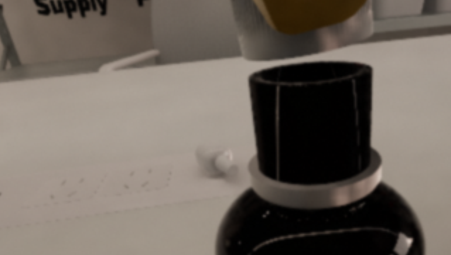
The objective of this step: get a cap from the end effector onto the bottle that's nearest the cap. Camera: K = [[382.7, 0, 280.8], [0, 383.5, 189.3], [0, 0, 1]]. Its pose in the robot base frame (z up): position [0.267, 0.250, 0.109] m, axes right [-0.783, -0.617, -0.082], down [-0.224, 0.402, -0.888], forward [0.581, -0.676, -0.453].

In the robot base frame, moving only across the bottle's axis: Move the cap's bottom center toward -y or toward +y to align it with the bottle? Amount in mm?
+y, 9.1 mm

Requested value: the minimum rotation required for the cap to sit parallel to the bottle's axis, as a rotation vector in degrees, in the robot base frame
[5, -4, 0]

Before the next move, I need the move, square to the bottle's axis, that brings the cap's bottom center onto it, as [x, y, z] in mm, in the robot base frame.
[-6.8, 9.1, 0.0]

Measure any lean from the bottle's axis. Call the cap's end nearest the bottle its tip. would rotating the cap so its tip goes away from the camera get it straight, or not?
no

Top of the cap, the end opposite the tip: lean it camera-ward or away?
Away

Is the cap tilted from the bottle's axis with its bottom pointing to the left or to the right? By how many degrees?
Right, 5.8 deg

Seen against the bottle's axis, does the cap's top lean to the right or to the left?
Left

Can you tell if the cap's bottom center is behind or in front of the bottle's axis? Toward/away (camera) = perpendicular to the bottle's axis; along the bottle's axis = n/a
Behind

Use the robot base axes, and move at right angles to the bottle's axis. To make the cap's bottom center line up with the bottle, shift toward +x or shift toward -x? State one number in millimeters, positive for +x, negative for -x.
-6.8

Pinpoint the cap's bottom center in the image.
(306, 44)

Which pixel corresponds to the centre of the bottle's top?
(309, 72)

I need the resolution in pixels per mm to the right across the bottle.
5.3

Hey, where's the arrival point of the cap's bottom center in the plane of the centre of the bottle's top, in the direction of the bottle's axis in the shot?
(307, 62)
